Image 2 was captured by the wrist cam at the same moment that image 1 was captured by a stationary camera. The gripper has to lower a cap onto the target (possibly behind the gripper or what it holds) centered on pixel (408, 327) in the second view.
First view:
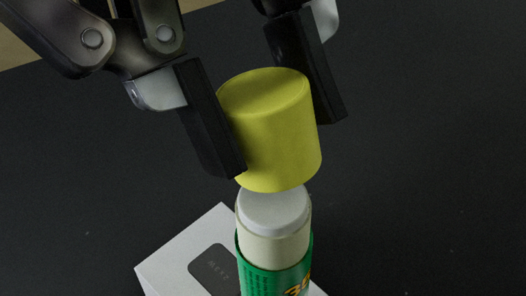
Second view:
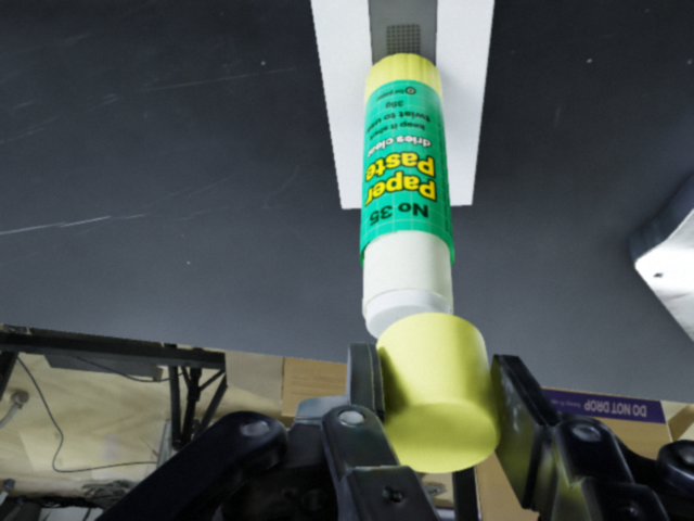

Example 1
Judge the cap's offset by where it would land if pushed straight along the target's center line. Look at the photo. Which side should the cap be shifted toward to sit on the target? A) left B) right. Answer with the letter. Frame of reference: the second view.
A
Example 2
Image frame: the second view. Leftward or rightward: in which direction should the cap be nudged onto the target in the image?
Leftward
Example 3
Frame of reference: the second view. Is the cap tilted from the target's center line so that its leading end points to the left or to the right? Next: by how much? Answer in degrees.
left, 2.2 degrees
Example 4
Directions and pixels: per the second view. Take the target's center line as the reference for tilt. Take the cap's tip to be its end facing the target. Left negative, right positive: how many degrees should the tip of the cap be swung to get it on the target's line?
2.2°
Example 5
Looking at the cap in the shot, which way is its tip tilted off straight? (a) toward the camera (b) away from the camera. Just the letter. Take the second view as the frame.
b
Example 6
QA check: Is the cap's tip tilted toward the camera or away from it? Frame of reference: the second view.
The tip is tilted 15.7° away from the camera.
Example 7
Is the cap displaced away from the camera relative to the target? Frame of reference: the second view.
No
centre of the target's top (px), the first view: (273, 197)
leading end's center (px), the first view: (276, 163)
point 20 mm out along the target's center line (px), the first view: (272, 159)
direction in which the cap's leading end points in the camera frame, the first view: [0.19, 0.80, 0.57]
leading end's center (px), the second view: (429, 351)
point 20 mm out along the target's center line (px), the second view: (409, 390)
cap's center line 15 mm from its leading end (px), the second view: (434, 394)
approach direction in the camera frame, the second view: [0.04, -0.81, 0.58]
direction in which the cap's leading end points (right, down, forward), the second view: [0.03, -0.62, 0.78]
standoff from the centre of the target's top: 10 mm
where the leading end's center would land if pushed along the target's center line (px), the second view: (428, 320)
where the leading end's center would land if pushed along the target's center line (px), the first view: (277, 181)
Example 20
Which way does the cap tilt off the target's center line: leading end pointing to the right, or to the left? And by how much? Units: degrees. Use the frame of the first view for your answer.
right, 9.6 degrees
